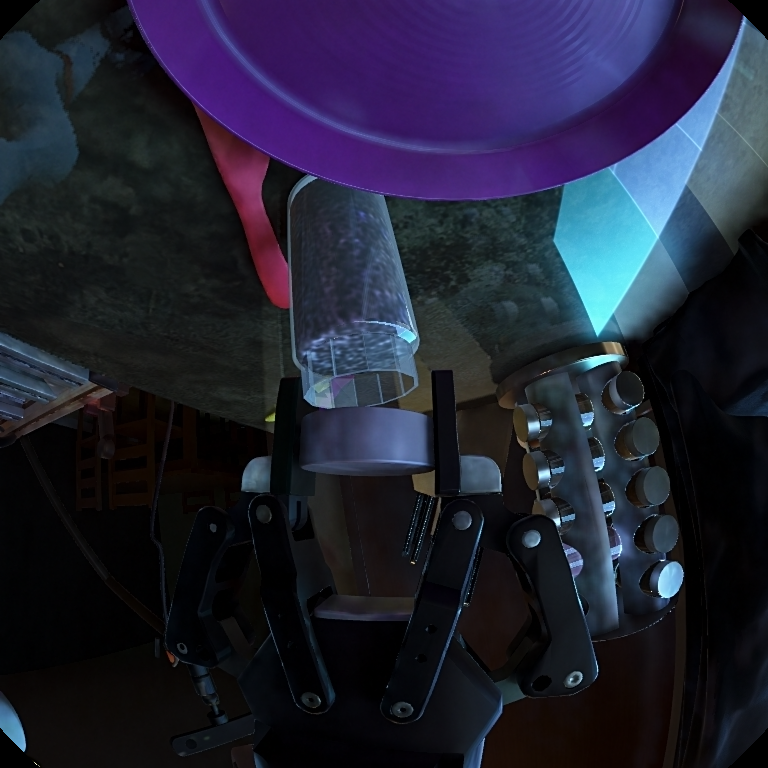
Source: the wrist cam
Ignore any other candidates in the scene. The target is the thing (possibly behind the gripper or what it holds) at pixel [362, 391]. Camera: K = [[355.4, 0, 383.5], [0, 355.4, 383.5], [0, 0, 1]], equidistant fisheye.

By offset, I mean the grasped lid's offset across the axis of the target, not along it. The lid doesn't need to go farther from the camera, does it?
No, it doesn't.
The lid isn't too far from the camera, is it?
Yes, it is.
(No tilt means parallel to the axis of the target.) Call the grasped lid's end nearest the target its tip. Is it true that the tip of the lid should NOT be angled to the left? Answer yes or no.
no
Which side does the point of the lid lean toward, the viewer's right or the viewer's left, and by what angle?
The viewer's right, 10°
